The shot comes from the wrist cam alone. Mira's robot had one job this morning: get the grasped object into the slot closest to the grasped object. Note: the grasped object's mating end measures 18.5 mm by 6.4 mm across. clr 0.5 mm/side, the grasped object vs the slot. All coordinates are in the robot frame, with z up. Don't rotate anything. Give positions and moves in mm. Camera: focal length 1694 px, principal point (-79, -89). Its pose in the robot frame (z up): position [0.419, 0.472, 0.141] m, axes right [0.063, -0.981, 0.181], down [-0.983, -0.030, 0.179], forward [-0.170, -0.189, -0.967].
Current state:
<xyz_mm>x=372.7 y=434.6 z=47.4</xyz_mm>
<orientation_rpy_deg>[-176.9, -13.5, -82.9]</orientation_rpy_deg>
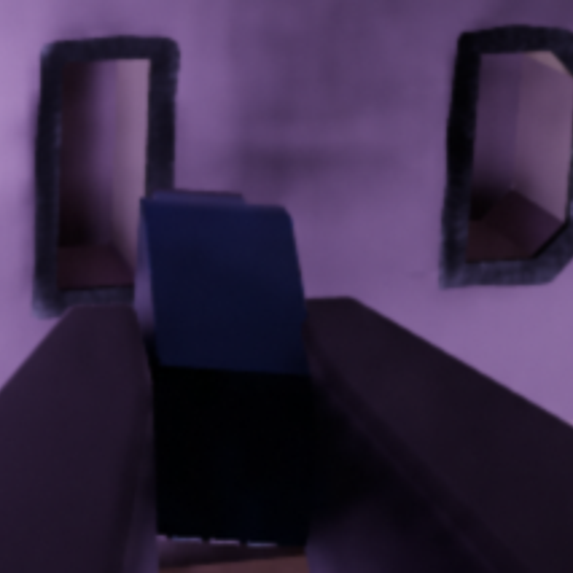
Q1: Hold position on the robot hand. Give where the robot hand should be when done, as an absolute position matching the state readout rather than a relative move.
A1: x=372.7 y=434.6 z=47.4
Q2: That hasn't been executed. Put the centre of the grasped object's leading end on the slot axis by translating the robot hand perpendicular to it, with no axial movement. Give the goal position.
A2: x=376.9 y=435.7 z=47.4
